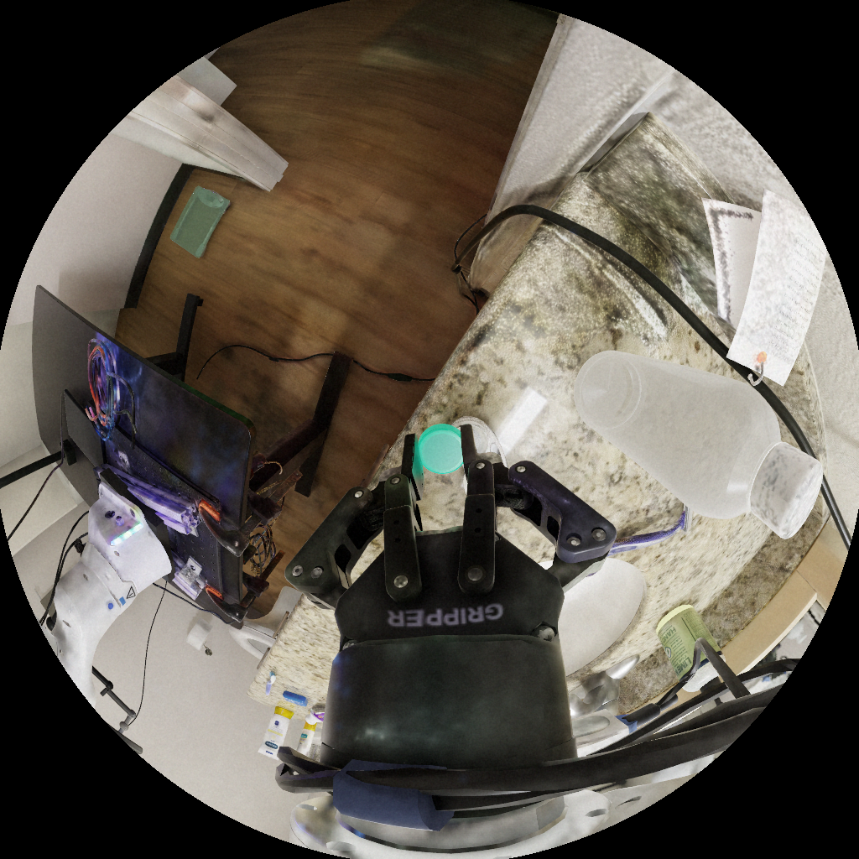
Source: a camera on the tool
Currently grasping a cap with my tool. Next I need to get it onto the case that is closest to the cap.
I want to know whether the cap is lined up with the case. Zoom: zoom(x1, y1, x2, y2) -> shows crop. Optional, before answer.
zoom(380, 380, 550, 550)
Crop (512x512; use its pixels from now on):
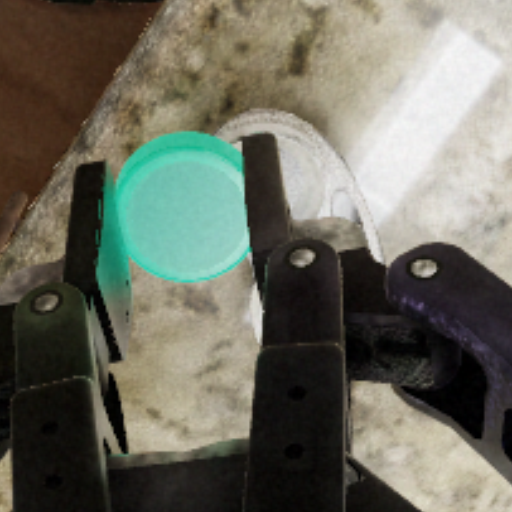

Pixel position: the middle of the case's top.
(266,191)

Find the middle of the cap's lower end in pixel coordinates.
(187,201)

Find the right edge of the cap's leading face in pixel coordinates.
(262,197)

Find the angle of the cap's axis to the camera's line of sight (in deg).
22.5

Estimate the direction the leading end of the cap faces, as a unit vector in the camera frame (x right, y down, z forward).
[0.06, -0.33, 0.94]

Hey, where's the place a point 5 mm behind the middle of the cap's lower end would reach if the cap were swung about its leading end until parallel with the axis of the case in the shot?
(187,211)

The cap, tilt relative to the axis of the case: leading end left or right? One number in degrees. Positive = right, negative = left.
0.1

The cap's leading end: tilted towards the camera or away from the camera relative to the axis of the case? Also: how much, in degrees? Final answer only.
0.3° towards
